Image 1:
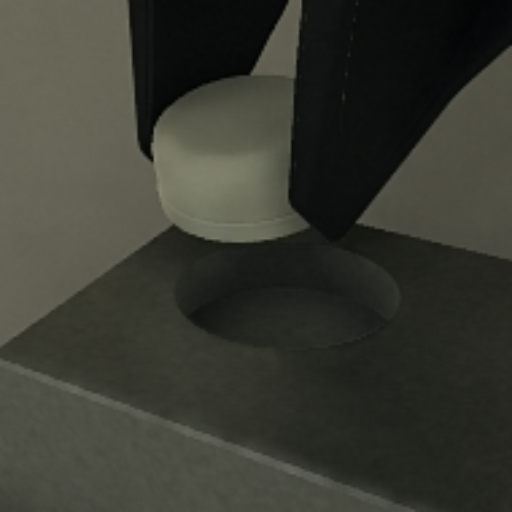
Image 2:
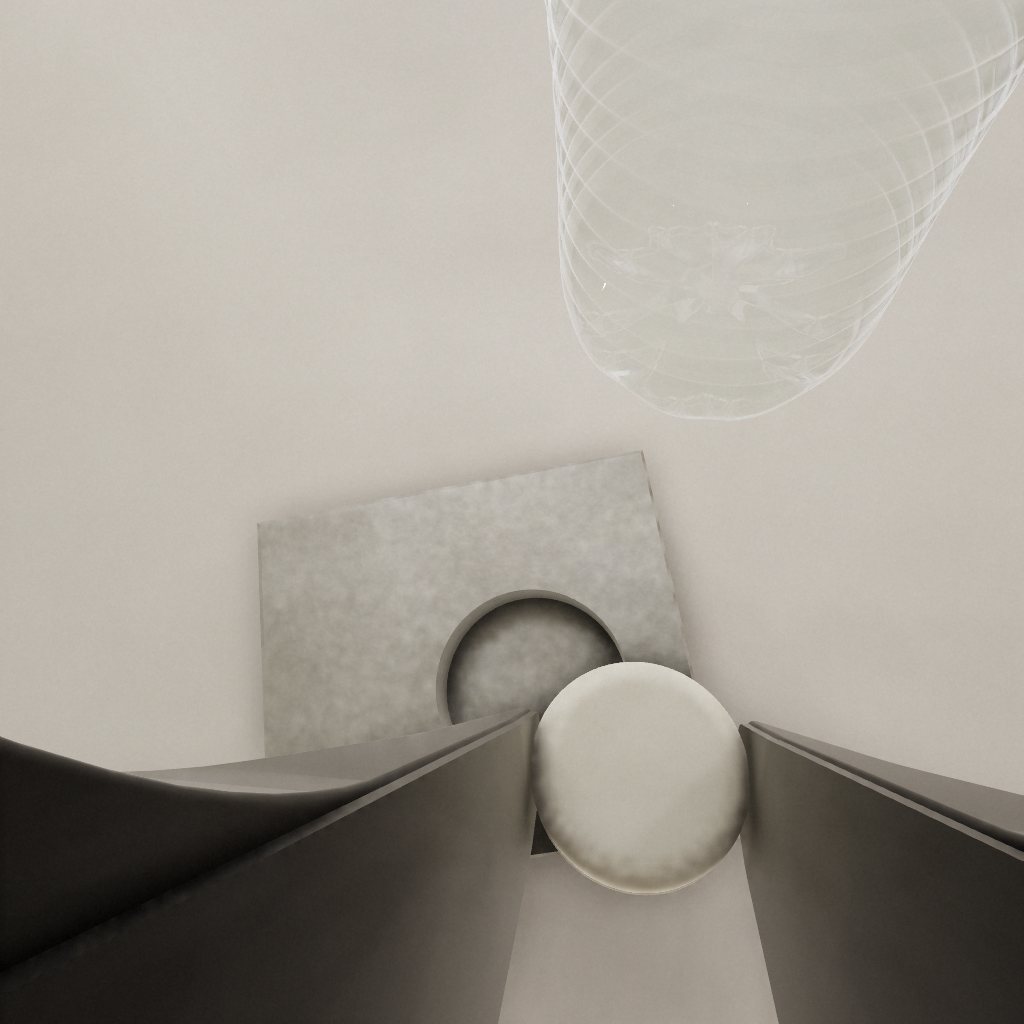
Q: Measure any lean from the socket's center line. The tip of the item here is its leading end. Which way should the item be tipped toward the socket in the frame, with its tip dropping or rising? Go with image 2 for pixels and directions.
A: rising

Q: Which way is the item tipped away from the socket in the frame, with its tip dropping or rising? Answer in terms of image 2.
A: dropping

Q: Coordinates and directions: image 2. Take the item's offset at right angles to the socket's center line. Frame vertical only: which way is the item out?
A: Toward the bottom

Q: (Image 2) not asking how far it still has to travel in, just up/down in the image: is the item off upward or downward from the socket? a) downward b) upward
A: a

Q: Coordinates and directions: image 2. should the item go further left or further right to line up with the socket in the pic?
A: further left

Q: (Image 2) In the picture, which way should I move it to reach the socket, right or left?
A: left
